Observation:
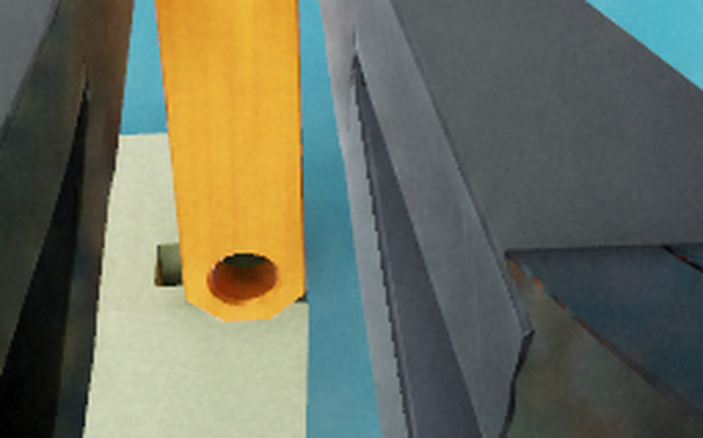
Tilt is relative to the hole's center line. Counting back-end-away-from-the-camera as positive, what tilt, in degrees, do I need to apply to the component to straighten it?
-4 degrees
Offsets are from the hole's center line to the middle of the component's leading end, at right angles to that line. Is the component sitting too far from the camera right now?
No
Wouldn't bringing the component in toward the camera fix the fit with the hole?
No
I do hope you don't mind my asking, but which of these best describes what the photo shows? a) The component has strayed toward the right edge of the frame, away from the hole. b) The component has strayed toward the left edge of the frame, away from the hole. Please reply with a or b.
a
